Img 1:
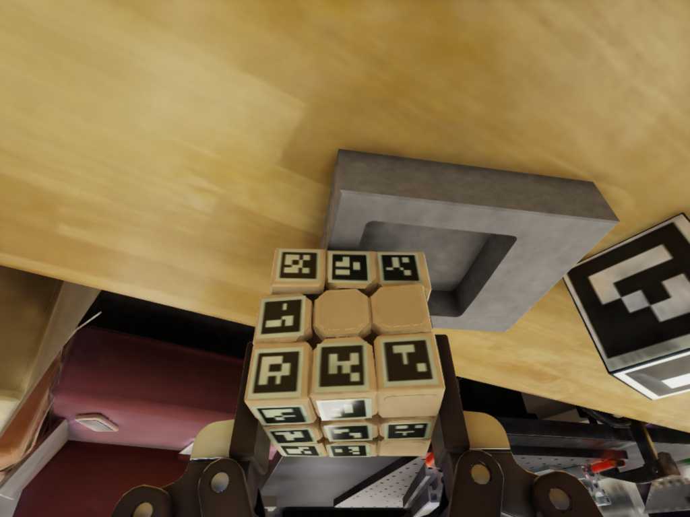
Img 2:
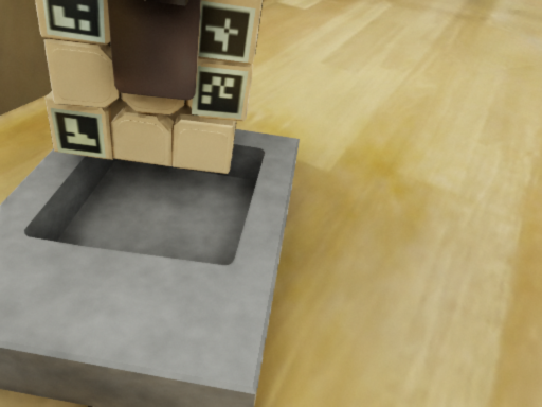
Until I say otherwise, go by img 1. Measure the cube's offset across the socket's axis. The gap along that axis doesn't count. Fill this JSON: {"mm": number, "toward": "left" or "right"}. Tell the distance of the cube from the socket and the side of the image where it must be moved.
{"mm": 31, "toward": "right"}
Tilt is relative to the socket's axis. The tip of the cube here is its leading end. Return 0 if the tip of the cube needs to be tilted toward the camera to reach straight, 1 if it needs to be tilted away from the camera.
0
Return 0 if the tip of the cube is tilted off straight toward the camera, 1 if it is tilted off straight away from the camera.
1
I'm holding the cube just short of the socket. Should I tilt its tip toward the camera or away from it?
Toward the camera.
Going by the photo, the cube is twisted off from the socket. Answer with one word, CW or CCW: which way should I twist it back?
CW
